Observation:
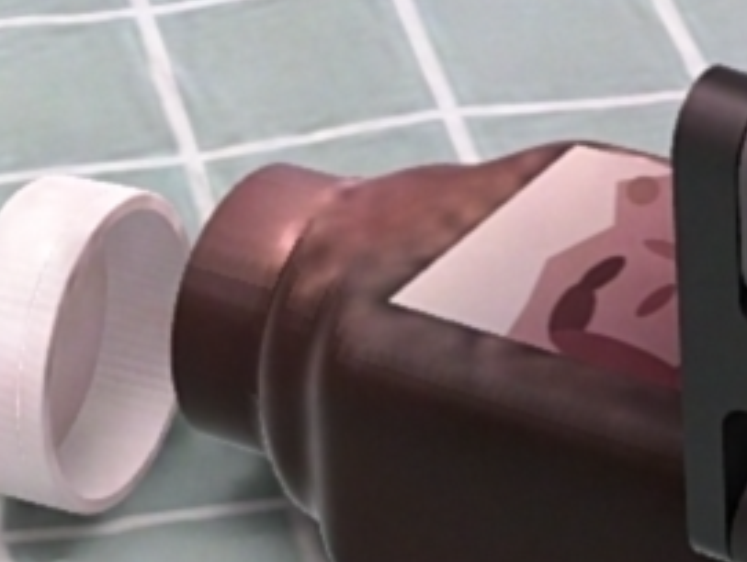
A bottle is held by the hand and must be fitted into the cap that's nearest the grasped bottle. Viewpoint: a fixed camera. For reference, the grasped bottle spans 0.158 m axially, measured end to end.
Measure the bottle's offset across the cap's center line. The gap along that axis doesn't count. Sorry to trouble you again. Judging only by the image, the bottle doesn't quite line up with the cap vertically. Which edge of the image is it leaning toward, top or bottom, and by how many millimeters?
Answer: Top, 10.0 mm

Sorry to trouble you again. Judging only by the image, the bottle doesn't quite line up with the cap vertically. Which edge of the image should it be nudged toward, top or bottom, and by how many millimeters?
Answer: Bottom, 10.0 mm

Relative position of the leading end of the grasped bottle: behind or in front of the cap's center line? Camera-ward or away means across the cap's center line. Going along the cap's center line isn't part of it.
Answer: Behind

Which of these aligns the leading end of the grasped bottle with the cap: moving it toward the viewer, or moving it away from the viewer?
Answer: Toward

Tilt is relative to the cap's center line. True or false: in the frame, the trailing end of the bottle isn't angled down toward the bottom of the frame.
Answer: False

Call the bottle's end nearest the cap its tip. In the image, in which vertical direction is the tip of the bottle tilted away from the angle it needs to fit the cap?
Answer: Up

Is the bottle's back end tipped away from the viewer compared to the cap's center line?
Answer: No

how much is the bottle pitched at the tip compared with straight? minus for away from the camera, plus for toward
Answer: -6°
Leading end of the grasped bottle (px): (251, 300)
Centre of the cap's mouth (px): (120, 354)
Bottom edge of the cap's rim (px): (88, 499)
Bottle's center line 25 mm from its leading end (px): (420, 351)
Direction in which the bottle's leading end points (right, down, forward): [-0.83, -0.29, 0.48]
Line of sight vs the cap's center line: 64°
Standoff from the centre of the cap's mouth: 11.2 mm
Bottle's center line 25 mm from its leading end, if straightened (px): (433, 340)
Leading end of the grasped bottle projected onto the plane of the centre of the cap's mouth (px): (172, 283)
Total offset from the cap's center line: 14.4 mm
